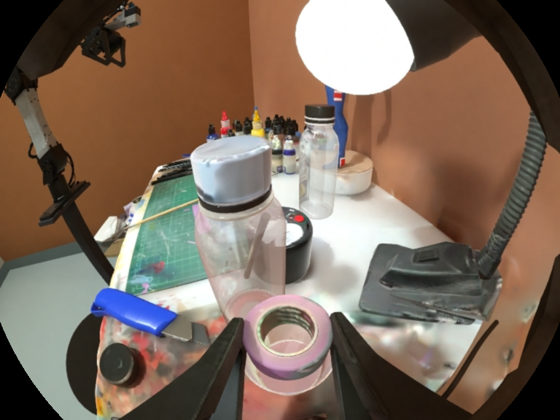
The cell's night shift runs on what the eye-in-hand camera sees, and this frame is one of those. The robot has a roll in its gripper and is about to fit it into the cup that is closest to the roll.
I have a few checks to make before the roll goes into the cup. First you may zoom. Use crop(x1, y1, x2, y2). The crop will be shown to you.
crop(190, 260, 350, 420)
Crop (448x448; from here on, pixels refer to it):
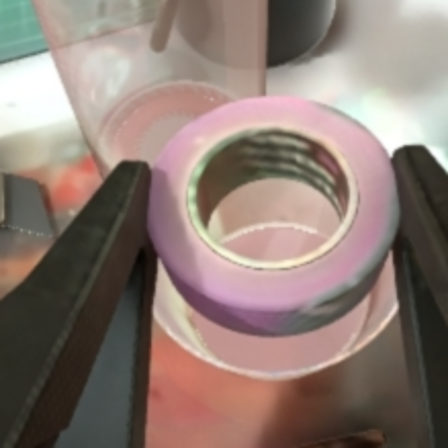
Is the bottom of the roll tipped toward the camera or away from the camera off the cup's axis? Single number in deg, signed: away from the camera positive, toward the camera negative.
-5
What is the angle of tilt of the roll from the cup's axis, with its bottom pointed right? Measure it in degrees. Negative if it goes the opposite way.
0
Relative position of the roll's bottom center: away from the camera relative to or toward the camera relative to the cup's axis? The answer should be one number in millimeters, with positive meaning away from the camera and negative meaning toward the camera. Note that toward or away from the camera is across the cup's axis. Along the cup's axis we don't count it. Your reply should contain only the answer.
0
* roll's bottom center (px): (274, 233)
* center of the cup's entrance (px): (274, 243)
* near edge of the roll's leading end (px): (278, 337)
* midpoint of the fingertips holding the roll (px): (272, 177)
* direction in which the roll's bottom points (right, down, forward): [0.05, 0.87, 0.49]
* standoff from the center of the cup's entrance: 6 mm
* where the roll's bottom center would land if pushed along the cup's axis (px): (274, 242)
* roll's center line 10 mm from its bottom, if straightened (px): (273, 215)
